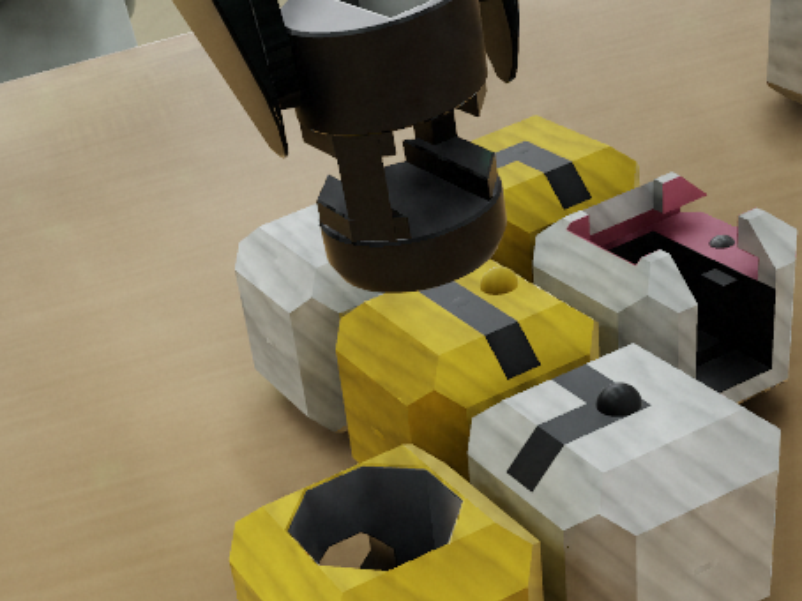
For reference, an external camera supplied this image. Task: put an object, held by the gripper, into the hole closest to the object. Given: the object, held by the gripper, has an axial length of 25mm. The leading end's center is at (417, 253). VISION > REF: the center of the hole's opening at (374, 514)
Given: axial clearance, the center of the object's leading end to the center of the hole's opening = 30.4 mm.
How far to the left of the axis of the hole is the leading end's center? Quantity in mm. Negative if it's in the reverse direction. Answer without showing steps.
-7.7

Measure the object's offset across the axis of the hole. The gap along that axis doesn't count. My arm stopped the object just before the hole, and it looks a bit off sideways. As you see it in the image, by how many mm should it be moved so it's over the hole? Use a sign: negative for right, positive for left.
+7.7 mm

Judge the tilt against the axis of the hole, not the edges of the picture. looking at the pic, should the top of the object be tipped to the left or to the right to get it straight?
right

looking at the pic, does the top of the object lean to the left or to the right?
left

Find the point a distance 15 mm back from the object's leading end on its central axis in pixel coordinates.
(392, 105)

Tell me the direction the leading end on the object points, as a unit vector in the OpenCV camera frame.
[0.27, 0.78, 0.57]

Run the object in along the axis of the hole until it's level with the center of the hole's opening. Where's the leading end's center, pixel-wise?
(445, 504)

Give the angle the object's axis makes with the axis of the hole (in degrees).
3
